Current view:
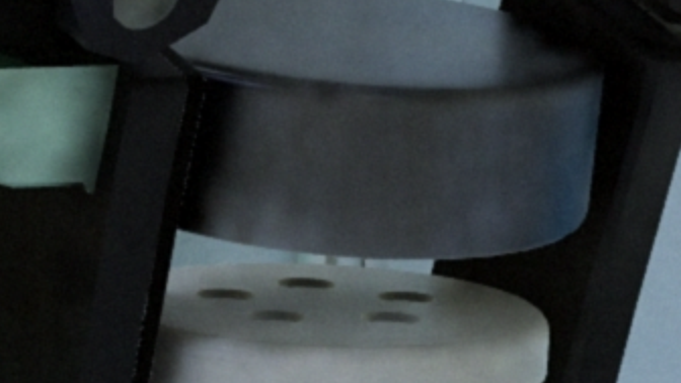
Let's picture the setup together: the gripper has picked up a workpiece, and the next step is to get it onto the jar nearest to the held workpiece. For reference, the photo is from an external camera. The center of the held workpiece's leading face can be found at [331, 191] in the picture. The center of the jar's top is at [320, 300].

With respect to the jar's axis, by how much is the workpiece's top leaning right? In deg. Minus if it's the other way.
3

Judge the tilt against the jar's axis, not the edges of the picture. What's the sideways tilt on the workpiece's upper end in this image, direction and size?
Right, 3°

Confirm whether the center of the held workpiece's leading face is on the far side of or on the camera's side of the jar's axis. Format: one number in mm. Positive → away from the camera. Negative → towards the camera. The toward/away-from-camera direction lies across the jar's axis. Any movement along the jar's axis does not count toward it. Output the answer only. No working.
0.1

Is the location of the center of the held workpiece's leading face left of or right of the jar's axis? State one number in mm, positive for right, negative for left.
0.5

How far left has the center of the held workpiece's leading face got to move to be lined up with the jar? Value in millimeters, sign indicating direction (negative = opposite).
0.5

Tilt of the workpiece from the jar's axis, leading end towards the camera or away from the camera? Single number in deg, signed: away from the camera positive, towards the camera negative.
5

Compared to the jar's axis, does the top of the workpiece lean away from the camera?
No

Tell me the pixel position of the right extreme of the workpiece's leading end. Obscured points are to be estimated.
[585, 214]

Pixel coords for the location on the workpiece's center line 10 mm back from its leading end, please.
[342, 76]

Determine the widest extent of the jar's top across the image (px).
458 px

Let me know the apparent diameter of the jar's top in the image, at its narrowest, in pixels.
88 px

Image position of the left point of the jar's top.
[89, 291]

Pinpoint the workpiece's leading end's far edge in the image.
[335, 132]

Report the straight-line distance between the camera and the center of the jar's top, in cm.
26.5 cm

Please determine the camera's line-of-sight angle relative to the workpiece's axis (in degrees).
76°

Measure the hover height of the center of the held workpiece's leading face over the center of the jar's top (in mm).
9.5 mm

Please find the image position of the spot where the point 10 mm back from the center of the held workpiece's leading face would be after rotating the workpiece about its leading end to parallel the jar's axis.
[336, 74]

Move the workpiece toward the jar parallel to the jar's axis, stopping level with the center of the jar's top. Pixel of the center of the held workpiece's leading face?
[327, 300]

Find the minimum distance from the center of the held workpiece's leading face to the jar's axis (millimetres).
0.5 mm
